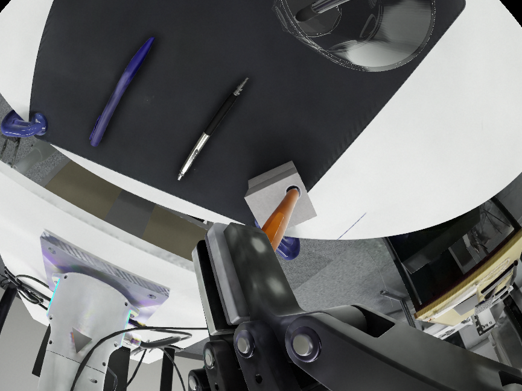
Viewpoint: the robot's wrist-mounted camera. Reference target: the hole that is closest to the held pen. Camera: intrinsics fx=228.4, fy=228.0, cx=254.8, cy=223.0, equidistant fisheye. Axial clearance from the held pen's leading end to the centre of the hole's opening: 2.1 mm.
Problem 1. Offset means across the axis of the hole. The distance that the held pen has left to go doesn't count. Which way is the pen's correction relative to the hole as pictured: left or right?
Left

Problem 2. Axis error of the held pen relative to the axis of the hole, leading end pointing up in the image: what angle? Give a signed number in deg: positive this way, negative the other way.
1.4

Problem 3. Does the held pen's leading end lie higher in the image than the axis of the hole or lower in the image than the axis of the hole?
higher

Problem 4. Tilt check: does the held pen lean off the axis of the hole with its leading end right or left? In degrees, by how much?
right, 12.0°

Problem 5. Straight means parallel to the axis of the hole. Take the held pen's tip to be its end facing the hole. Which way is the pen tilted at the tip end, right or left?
Right
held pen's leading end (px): [295, 189]
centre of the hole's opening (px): [293, 192]
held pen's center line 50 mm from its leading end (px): [286, 206]
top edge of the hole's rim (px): [293, 185]
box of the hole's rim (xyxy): [285, 185, 300, 199]
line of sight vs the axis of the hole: 14.4°
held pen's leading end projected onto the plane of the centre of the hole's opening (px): [295, 189]
